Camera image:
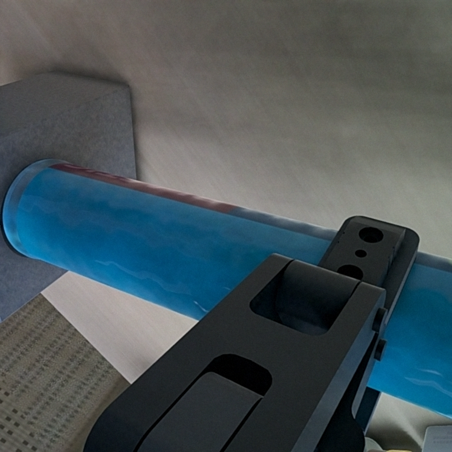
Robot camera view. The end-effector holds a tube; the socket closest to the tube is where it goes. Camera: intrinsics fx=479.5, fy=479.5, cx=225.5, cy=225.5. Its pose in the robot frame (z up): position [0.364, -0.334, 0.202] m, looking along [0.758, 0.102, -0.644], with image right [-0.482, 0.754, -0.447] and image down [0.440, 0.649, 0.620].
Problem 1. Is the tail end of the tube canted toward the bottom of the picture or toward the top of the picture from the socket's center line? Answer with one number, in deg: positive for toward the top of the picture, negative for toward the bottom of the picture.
1

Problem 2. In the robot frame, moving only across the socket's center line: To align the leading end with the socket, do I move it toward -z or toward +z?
-z

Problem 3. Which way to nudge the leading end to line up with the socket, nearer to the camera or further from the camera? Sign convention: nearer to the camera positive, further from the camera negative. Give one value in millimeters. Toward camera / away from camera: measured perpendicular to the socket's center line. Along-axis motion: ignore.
-6

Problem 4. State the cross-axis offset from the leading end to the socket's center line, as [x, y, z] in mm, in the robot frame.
[4.2, 3.1, -3.3]

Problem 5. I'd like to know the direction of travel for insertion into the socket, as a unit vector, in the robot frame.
[0.59, -0.81, 0.00]

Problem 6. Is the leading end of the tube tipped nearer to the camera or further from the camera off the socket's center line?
Further

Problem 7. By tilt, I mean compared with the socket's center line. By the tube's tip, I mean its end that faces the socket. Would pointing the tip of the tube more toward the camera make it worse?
No

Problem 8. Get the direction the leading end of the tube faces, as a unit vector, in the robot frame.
[0.65, -0.76, -0.05]
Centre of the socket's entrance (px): [42, 208]
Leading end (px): [44, 207]
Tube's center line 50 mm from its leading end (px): [127, 234]
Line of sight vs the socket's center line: 48°
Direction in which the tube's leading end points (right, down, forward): [-0.86, -0.24, 0.45]
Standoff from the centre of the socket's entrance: 7 mm
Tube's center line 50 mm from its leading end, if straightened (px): [133, 237]
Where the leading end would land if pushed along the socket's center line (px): [34, 204]
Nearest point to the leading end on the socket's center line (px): [53, 212]
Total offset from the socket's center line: 6 mm
